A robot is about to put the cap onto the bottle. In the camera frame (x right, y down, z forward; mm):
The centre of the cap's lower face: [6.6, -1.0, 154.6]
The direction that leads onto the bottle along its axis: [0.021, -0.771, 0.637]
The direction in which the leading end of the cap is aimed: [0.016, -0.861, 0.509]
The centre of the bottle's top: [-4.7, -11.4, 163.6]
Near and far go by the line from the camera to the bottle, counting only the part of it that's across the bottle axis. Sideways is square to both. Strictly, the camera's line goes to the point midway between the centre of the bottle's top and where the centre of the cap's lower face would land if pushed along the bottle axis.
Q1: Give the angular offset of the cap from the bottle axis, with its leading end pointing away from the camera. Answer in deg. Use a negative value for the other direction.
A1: -9
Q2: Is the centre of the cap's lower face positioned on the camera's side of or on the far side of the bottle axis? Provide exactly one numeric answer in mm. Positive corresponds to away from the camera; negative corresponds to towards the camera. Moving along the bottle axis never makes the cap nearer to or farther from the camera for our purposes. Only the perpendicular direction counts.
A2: -0.5
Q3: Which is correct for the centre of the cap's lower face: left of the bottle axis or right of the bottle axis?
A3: Right
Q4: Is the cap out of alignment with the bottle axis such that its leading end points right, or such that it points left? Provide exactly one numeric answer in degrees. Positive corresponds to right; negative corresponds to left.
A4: 0
